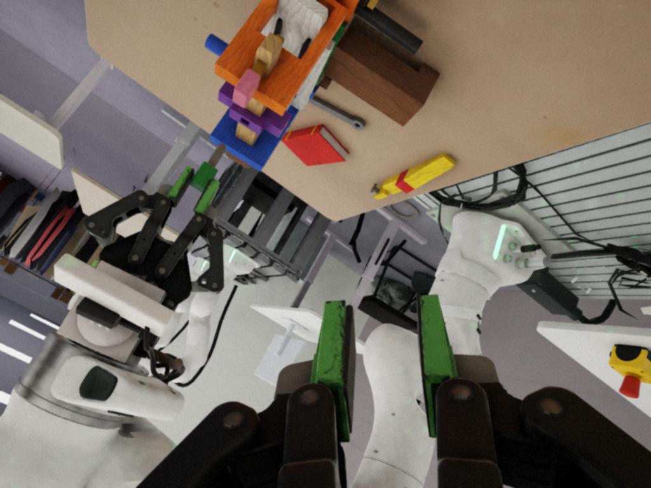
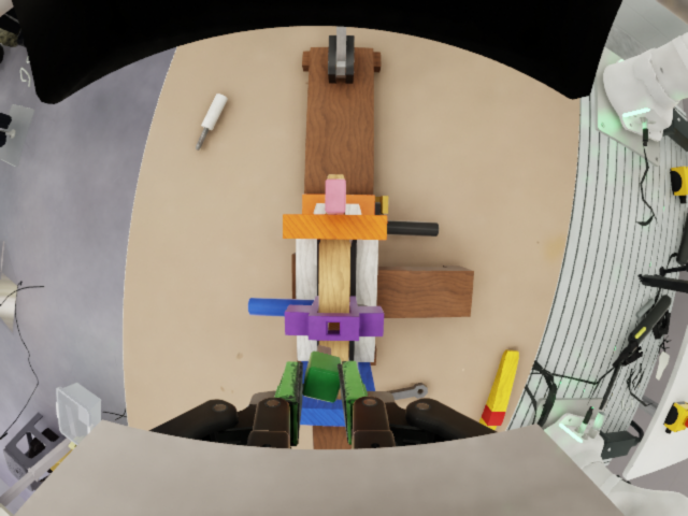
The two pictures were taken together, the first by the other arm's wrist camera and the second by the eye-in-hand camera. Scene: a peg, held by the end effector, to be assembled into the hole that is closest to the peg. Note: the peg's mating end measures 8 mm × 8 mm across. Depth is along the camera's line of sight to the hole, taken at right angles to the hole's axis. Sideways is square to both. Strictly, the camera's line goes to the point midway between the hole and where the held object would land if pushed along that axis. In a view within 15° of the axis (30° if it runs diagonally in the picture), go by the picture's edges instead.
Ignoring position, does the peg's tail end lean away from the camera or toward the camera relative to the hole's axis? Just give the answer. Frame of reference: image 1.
Toward

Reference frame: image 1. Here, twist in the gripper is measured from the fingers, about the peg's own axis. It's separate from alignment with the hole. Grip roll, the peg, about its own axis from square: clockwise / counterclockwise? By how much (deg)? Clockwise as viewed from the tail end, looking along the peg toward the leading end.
Clockwise, 14°

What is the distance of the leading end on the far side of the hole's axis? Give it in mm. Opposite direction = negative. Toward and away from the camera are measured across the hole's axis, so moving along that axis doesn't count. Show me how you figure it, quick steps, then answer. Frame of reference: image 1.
Image 1: leading end at (223, 144), hole at (244, 121)
Image 2: leading end at (323, 349), hole at (333, 328)
Let g be the gap along the axis, d the offset away from image 1's camera, and s the offset to the right in image 1
s ≈ -4.8 mm
In image 1 it looks 30.9 mm out along the axis: 0.9 g + 0.43 d = 30.9
In image 2 it looks 13.4 mm out along the axis: 0.31 g + 0.95 d + 0.09 s = 13.4
Solving: g = 32.4 mm, d = 4.0 mm
=> 4.0

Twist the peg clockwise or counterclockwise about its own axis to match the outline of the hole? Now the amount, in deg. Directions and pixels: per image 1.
Counterclockwise, 15°

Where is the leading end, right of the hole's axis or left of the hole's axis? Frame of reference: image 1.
Left

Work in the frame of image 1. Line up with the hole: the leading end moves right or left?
Right

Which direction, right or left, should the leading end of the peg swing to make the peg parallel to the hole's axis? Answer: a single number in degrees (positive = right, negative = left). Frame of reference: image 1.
3
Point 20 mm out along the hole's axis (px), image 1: (234, 137)
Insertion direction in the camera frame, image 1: [0.45, -0.84, 0.31]
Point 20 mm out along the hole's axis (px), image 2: (332, 338)
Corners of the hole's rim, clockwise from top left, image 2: (326, 322), (340, 322), (340, 335), (326, 334)
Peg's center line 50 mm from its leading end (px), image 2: (322, 384)
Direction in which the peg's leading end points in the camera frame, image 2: [-0.06, -0.04, 1.00]
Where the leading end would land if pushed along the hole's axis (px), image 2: (325, 332)
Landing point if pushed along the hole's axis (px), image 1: (239, 120)

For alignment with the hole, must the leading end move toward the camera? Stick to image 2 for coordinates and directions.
Yes
